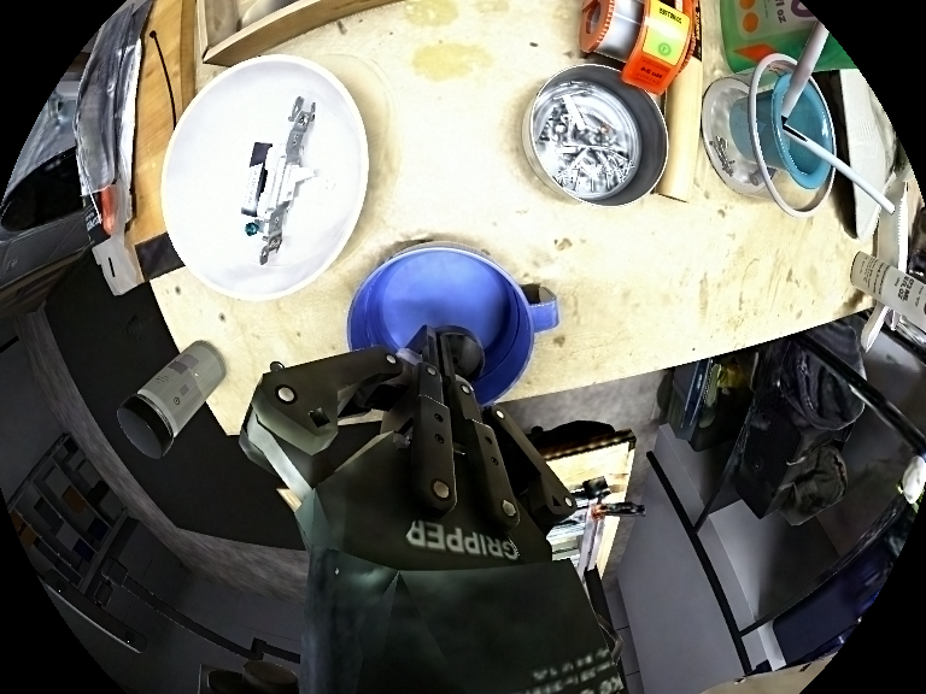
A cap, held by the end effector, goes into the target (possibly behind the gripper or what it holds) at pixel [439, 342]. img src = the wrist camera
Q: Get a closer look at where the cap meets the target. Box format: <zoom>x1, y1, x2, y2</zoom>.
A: <zoom>240, 170, 620, 550</zoom>
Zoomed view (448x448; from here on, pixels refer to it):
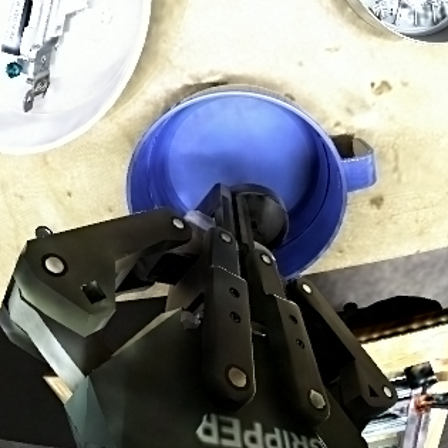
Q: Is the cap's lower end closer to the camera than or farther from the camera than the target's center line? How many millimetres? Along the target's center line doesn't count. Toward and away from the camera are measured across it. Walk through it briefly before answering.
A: Leading end at (245, 218), target at (235, 203)
Gap along the axis ≈ 6.5 mm
Pushed straight in, it lands at (245, 211)
Its miss has a component of 7.5 px farther from the camera
Scale that way ≈ 1.85 px/mm
Offset = 7.5 / 1.85 = 4.1 mm
=> farther, 4.1 mm
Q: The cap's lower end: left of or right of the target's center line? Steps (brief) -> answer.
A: Leading end at (245, 218), target at (235, 203)
Gap along the axis ≈ 6.5 mm
Pushed straight in, it lands at (245, 211)
Its miss has a component of 11.0 px right
Scale that way ≈ 2.09 px/mm
Offset = 11.0 / 2.09 = 5.3 mm
=> right
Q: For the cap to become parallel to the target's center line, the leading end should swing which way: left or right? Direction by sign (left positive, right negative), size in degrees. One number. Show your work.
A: Leading end at (245, 218)
10 mm back along its center line: (247, 231)
If it were straight, that would be at (245, 229)
The difference has a component of 2.5 px right
At about 2.25 px/mm, that's 2.5 / 2.25 = 1.1 mm
Its tail end leans asin(1.1 / 10) = 6° that way, so its leading end points left
=> -6
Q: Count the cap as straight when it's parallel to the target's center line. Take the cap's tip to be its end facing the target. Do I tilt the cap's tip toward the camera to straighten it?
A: No.
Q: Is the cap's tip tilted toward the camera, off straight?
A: Yes.
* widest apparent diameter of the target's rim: 212 px
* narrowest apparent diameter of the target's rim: 190 px
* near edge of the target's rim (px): (242, 96)
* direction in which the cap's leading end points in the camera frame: [-0.12, -0.56, 0.82]
